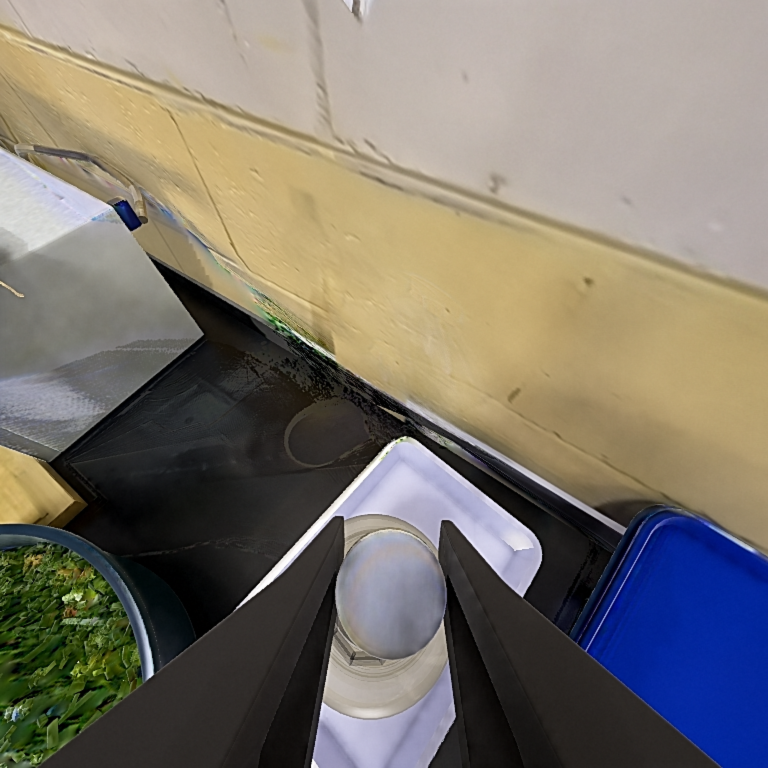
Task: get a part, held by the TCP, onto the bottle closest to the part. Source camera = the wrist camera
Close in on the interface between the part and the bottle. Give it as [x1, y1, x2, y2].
[230, 500, 460, 730]
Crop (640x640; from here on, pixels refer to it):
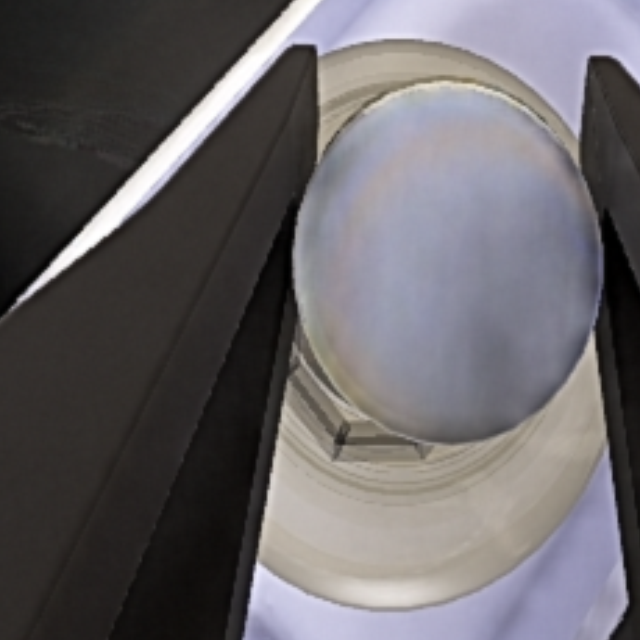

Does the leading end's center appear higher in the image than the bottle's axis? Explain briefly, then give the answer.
Leading end at (446, 235), bottle at (379, 327)
Gap along the axis ≈ 8.3 mm
Pushed straight on, it lands at (444, 234)
Its miss has a component of 92.3 px toward the top of the picture
Scale that way ≈ 10.19 px/mm
Offset = 92.3 / 10.19 = 9.1 mm
Answer: yes

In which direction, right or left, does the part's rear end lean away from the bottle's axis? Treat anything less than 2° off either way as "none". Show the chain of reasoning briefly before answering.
Leading end at (446, 235)
10 mm back along its center line: (447, 243)
If it were straight, that would be at (448, 235)
The difference has a component of 1.7 px left
At about 9.75 px/mm, that's 1.7 / 9.75 = 0.2 mm
Its rear end leans asin(0.2 / 10) = 1° that way, so its leading end points right
Answer: none

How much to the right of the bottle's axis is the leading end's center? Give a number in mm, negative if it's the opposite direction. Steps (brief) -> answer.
Leading end at (446, 235), bottle at (379, 327)
Gap along the axis ≈ 8.3 mm
Pushed straight on, it lands at (444, 234)
Its miss has a component of 63.9 px right
Scale that way ≈ 8.53 px/mm
Offset = 63.9 / 8.53 = 7.5 mm
Answer: 7.5

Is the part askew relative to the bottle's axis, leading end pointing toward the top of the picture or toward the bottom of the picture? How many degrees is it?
4° up

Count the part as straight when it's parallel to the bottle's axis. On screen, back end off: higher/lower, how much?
Lower, 4°
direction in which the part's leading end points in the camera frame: [0.01, 0.45, 0.89]
